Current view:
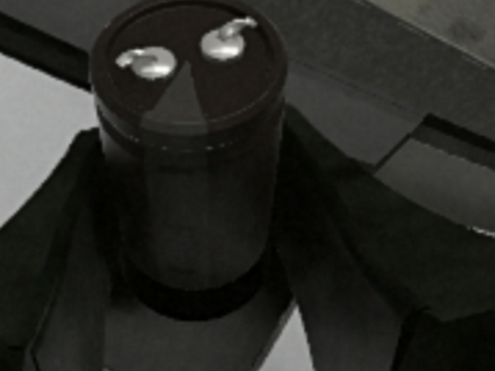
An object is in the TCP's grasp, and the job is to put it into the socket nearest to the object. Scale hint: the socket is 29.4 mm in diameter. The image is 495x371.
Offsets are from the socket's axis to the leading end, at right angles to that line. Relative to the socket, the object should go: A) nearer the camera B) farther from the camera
A

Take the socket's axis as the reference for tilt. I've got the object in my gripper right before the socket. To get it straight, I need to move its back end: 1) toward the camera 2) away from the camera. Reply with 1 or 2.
1

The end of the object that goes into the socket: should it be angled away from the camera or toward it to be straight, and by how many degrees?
Away from the camera, 7°

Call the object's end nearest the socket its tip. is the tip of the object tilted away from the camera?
no
